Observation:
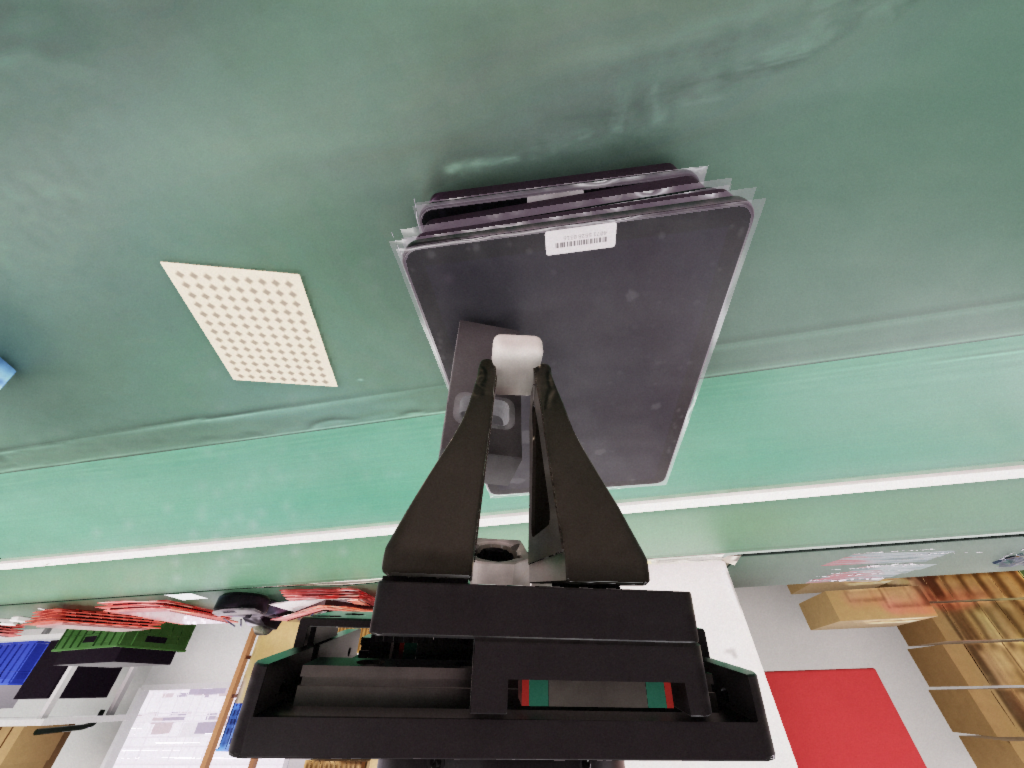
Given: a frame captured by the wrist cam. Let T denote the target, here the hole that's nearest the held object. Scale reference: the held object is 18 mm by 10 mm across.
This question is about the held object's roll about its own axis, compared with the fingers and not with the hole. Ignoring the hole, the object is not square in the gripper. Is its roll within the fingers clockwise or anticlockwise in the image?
Anticlockwise
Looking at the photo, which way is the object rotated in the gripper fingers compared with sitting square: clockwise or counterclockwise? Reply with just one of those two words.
counterclockwise
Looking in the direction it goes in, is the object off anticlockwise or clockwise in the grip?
anticlockwise
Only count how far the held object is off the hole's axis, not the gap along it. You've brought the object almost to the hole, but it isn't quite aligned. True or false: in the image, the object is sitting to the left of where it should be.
False
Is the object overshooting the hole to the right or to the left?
right
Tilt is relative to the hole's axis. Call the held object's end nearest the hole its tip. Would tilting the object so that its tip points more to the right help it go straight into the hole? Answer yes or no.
no
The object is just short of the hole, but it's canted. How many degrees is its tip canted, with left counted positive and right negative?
-7.9°
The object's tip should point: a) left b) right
a
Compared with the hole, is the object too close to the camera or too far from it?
Too far
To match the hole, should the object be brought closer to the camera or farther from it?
Closer
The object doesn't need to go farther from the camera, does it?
No, it doesn't.
